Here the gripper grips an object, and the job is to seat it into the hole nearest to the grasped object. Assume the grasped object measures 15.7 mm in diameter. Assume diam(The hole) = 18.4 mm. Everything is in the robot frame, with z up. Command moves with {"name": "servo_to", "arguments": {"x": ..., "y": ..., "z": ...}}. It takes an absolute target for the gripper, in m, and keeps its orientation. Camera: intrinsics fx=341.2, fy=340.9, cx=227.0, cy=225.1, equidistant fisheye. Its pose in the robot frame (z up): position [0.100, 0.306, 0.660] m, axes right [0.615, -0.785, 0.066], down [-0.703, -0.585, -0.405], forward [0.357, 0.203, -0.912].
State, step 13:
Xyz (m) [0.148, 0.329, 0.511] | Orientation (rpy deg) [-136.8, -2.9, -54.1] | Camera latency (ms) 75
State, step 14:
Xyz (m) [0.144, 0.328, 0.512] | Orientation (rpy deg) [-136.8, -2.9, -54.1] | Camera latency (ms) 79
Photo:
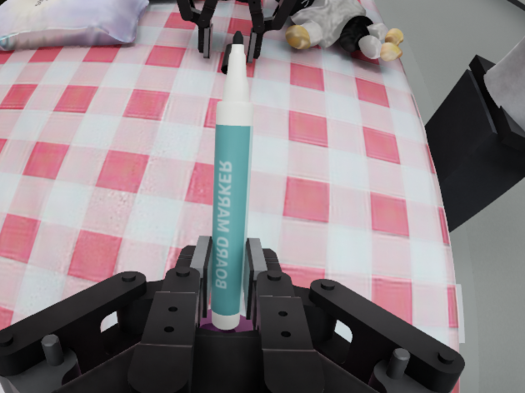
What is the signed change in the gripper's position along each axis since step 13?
[-0.004, -0.001, 0.001]
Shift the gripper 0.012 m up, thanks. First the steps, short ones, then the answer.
Now at [0.144, 0.328, 0.512]
Move by [0.000, 0.000, 0.012]
x: 0.144 + 0.000 = 0.144
y: 0.328 + 0.000 = 0.328
z: 0.512 + 0.012 = 0.524
Answer: {"name": "servo_to", "arguments": {"x": 0.144, "y": 0.328, "z": 0.524}}
